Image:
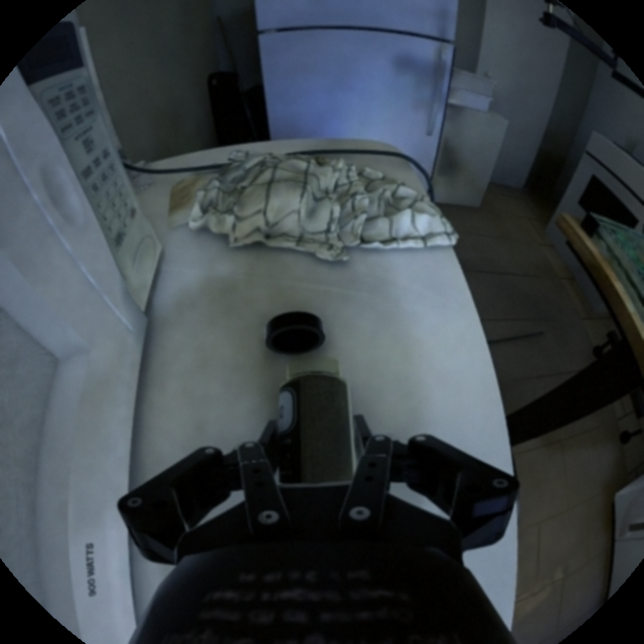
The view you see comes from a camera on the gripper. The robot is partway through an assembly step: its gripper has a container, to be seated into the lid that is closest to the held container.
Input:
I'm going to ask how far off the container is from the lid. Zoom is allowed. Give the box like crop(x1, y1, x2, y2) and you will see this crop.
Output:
crop(150, 260, 430, 540)
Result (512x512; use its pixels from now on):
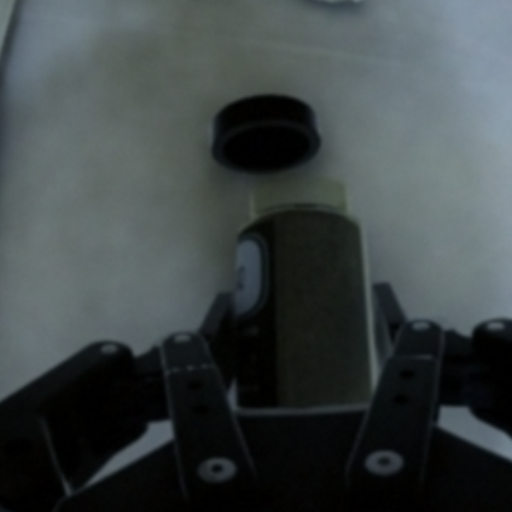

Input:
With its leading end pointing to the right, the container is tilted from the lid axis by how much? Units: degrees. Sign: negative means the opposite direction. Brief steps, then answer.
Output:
Leading end at (300, 196)
50 mm back along its center line: (304, 336)
If it were straight, that would be at (319, 334)
The difference has a component of 15.1 px to the left
At about 3.13 px/mm, that's 15.1 / 3.13 = 4.8 mm
Its back end leans asin(4.8 / 50) = 6° that way, so its leading end points to the right
Final answer: 6

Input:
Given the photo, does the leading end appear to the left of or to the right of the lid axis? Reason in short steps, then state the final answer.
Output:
Leading end at (300, 196), lid at (266, 149)
Gap along the axis ≈ 26.7 mm
Pushed straight in, it lands at (291, 132)
Its miss has a component of 26.8 px to the right
Scale that way ≈ 2.56 px/mm
Offset = 26.8 / 2.56 = 10.5 mm
Final answer: Right

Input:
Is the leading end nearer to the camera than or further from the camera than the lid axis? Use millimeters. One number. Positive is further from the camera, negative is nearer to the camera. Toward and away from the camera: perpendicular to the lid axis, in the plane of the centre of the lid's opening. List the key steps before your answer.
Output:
Leading end at (300, 196), lid at (266, 149)
Gap along the axis ≈ 26.7 mm
Pushed straight in, it lands at (291, 132)
Its miss has a component of 14.0 px nearer to the camera
Scale that way ≈ 1.28 px/mm
Offset = 14.0 / 1.28 = 10.9 mm
Final answer: -10.9
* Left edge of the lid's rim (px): (222, 154)
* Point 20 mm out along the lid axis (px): (271, 194)
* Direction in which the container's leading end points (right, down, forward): [-0.04, -0.84, 0.54]
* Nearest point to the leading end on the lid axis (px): (272, 210)
